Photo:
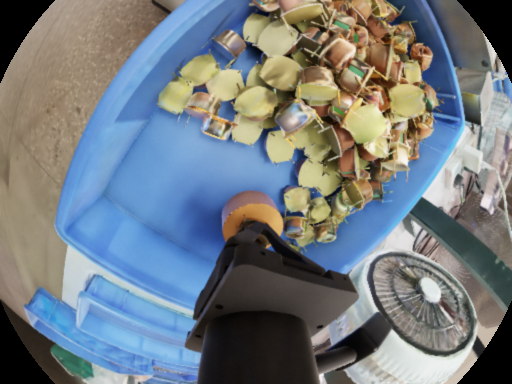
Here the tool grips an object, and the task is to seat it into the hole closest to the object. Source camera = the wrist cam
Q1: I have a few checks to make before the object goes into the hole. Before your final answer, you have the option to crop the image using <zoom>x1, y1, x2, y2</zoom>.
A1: <zoom>190, 150, 290, 250</zoom>
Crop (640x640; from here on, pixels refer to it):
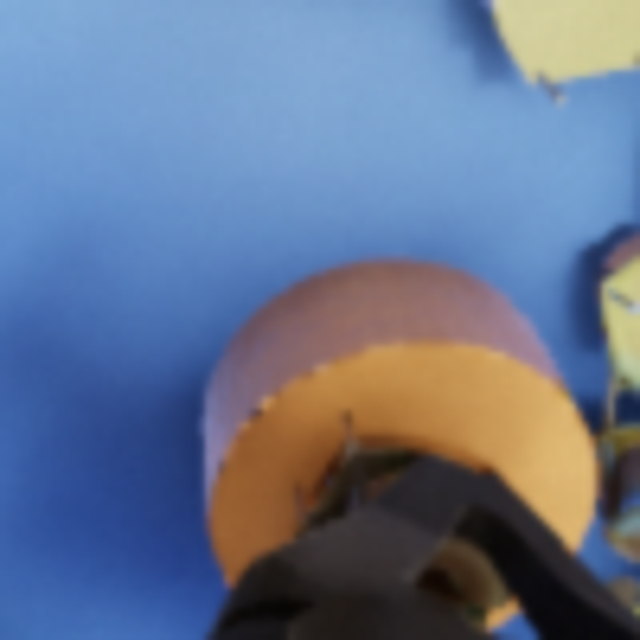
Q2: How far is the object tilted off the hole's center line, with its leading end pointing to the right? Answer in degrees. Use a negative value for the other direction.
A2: 1
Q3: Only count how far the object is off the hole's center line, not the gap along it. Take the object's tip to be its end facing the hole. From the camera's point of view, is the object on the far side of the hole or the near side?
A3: The near side
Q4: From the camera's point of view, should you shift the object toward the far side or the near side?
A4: The far side
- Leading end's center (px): (398, 481)
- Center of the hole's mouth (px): (407, 515)
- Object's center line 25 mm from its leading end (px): (423, 581)
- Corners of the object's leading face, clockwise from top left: (345, 407), (502, 472), (447, 547), (293, 488)
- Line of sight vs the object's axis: 37°
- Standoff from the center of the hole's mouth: 0.20 cm
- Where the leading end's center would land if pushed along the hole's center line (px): (396, 473)
